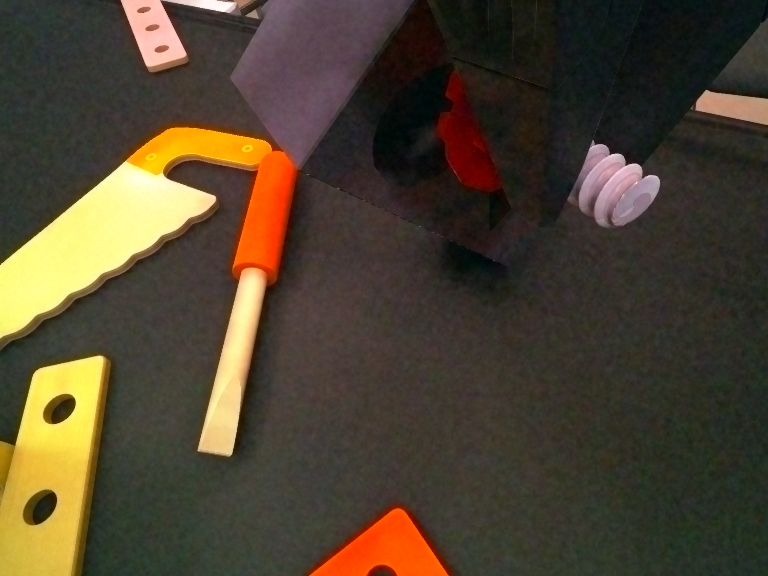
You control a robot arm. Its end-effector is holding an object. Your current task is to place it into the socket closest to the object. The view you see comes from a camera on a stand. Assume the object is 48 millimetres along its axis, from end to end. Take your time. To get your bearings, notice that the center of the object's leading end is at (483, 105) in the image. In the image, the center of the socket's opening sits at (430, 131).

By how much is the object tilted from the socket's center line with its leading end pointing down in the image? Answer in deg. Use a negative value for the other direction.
2
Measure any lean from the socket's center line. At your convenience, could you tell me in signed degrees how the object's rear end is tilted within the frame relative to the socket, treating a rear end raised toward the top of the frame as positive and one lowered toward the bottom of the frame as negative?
+2°
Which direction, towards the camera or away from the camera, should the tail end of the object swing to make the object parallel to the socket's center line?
away
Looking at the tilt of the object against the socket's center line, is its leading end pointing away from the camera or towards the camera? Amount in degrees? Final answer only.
12 deg away
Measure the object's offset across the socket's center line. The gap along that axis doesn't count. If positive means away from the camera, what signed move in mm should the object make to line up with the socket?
-1.8 mm
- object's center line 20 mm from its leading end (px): (533, 139)
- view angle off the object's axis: 41 deg
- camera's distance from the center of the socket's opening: 12.3 cm
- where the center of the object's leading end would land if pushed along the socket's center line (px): (466, 92)
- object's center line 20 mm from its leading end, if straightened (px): (538, 149)
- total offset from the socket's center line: 12.9 mm
